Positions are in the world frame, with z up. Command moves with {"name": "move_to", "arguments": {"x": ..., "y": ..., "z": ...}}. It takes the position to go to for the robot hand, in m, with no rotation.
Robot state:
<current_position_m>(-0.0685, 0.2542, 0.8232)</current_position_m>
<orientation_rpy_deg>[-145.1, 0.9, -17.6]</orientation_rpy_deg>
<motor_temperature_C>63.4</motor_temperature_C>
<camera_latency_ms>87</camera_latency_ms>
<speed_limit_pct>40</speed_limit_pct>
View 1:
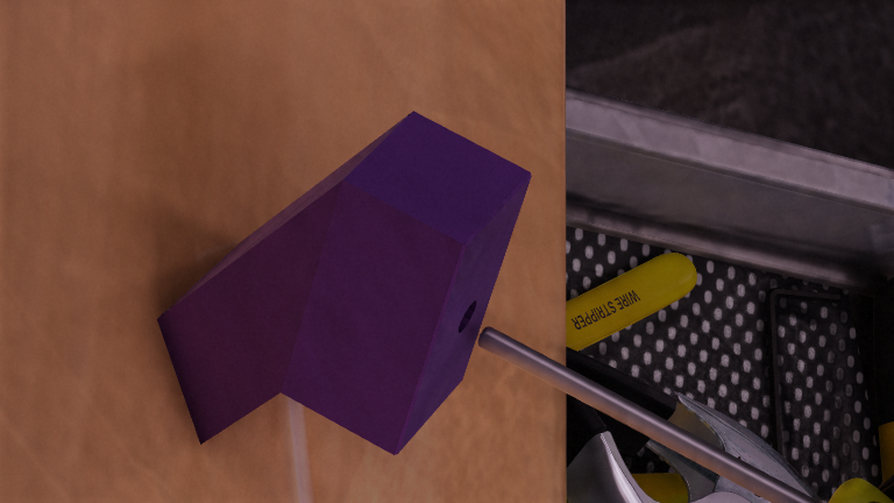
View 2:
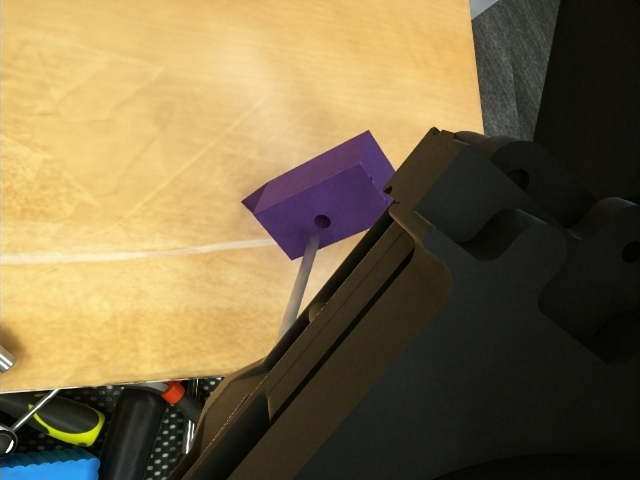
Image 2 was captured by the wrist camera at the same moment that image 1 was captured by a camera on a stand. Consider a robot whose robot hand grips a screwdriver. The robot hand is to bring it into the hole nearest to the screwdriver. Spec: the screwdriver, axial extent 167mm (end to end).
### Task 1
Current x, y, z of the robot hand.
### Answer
(-0.0685, 0.2542, 0.8232)
